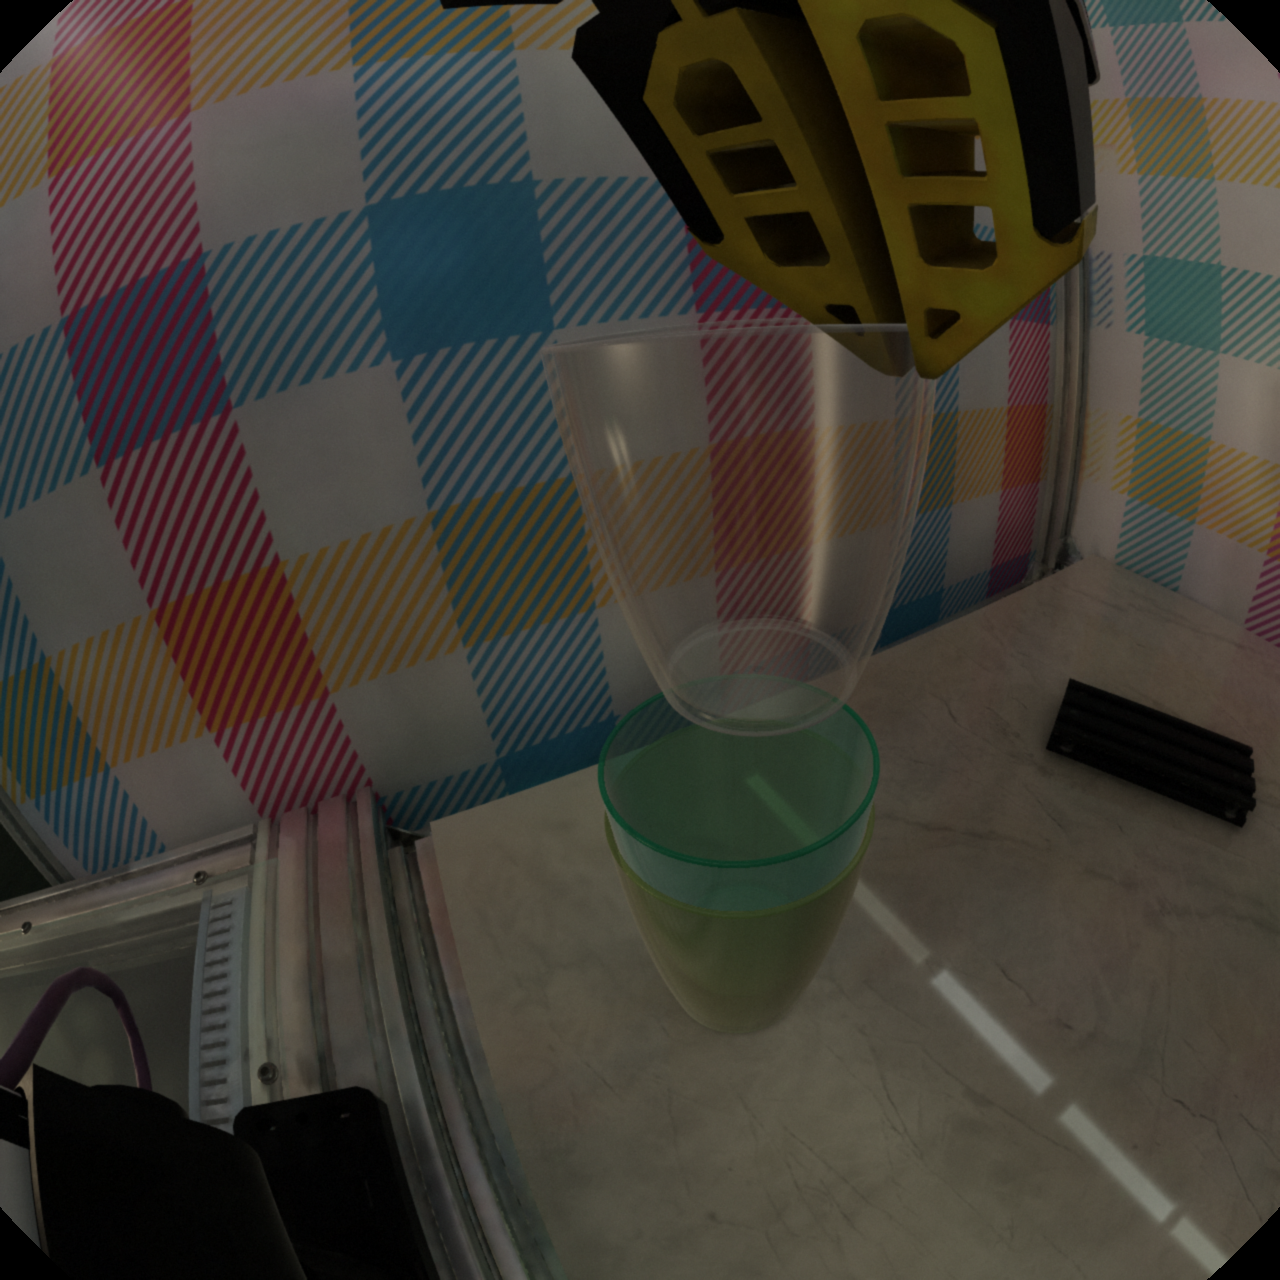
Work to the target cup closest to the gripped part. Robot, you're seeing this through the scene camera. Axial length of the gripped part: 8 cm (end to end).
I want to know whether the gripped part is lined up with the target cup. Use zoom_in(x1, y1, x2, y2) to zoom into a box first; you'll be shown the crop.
zoom_in(490, 90, 1270, 870)
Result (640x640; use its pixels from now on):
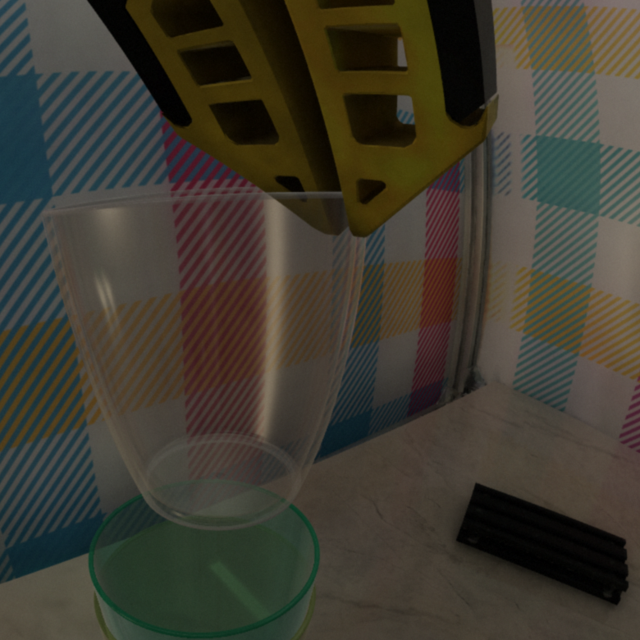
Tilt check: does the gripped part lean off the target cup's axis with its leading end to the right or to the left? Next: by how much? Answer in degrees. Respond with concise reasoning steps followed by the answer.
Leading end at (220, 479)
50 mm back along its center line: (213, 312)
If it were straight, that would be at (214, 312)
The difference has a component of 1.2 px to the left
At about 4.01 px/mm, that's 1.2 / 4.01 = 0.3 mm
Its back end leans asin(0.3 / 50) = 0° that way
Answer: 0 degrees
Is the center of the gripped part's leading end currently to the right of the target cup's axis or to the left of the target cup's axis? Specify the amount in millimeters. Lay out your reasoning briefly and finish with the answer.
Leading end at (220, 479), target cup at (203, 544)
Gap along the axis ≈ 27.0 mm
Pushed straight in, it lands at (220, 546)
Its miss has a component of 16.5 px to the right
Scale that way ≈ 3.03 px/mm
Offset = 16.5 / 3.03 = 5.4 mm
Answer: 5.4 mm right
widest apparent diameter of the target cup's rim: 221 px
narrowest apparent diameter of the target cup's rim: 151 px
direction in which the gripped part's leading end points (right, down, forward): [0.13, 0.85, 0.51]
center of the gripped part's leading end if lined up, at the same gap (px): (201, 477)
